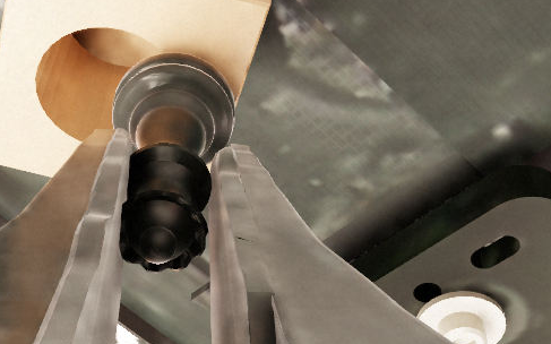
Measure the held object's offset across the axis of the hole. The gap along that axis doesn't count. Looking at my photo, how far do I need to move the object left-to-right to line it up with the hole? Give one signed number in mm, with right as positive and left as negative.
-10.9 mm
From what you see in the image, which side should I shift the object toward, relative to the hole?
The left
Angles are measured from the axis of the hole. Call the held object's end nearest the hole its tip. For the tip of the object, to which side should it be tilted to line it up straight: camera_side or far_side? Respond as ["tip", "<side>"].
["tip", "camera_side"]
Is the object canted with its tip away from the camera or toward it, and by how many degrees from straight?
Tip away from the camera, 10°
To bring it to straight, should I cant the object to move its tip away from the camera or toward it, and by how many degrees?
Tip toward the camera, 10°
